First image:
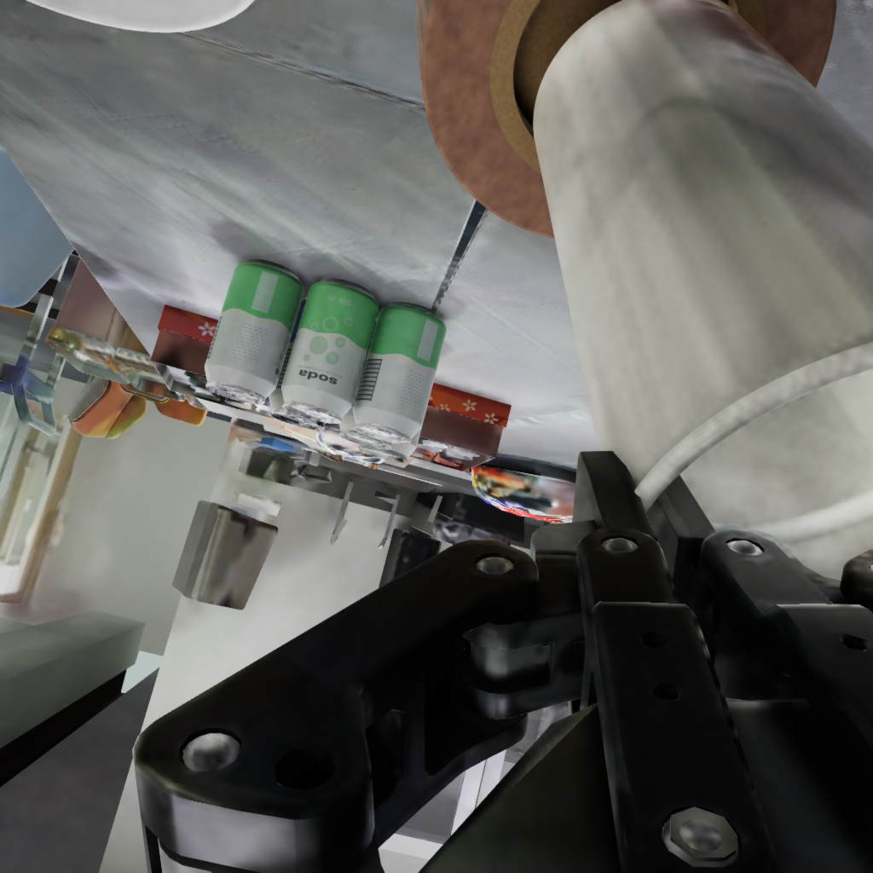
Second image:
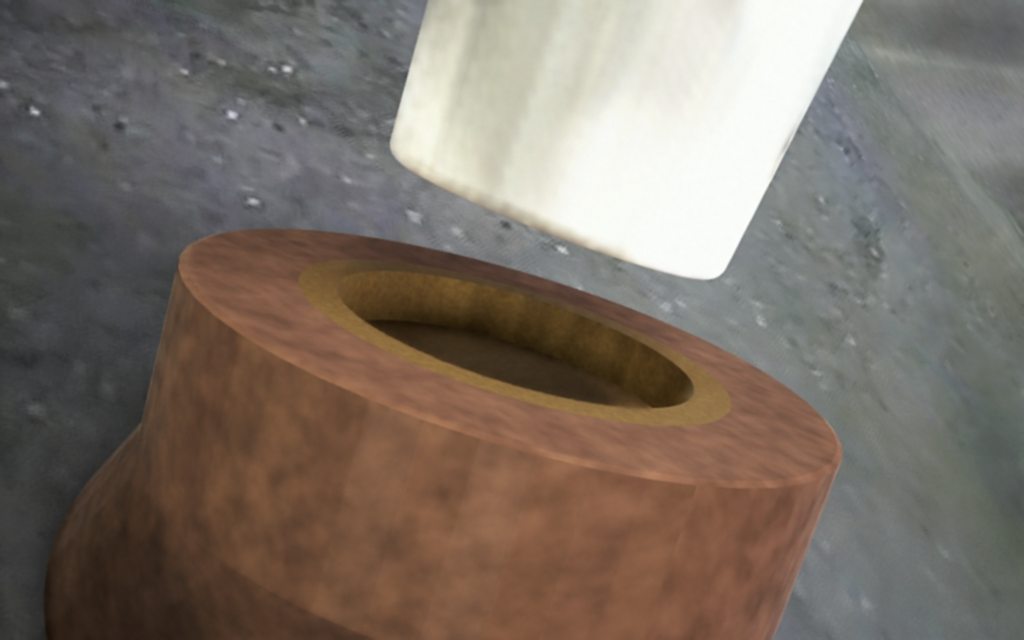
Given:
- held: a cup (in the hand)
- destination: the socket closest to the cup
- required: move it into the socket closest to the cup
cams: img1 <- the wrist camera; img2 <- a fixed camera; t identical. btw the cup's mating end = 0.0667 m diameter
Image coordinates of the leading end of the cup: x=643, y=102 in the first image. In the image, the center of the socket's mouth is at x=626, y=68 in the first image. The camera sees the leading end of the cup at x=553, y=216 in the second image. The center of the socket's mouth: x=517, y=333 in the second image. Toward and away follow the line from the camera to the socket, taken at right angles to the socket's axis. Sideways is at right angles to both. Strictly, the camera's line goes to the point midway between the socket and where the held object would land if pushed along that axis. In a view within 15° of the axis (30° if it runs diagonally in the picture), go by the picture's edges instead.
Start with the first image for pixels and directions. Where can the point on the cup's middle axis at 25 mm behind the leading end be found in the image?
x=668, y=150
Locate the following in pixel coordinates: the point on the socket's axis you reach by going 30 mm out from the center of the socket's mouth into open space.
x=648, y=113
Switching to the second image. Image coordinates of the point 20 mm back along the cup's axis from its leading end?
x=592, y=113
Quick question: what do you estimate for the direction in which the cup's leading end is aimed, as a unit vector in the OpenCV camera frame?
[-0.35, 0.92, 0.19]
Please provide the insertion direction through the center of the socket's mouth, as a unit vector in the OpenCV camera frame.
[-0.28, 0.93, 0.23]
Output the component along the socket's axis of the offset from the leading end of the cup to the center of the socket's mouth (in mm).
23.2
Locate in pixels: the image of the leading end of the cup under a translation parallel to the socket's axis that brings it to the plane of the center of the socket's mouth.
x=517, y=333
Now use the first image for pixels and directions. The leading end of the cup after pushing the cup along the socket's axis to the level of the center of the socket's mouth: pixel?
x=626, y=68
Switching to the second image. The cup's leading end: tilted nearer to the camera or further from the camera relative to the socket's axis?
nearer
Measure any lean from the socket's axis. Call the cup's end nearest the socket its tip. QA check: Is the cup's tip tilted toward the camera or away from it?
The tip is tilted 2° toward the camera.
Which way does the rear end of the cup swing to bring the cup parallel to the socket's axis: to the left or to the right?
left
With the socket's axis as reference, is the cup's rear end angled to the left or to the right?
right
